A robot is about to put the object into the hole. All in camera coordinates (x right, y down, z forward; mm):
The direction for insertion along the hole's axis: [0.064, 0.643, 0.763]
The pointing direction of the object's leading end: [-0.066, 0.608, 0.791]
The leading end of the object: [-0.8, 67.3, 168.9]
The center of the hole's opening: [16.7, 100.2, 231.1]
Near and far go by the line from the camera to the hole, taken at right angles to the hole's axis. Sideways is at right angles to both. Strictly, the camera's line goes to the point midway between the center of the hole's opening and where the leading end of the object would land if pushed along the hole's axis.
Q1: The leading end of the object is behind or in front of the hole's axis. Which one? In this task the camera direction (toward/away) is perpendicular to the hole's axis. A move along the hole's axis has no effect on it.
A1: in front

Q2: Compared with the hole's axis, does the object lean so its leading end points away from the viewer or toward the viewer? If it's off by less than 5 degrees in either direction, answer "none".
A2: none

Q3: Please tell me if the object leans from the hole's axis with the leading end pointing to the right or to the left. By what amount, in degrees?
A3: left, 7.3 degrees

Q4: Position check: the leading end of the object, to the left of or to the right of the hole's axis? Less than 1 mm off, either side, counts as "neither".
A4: left
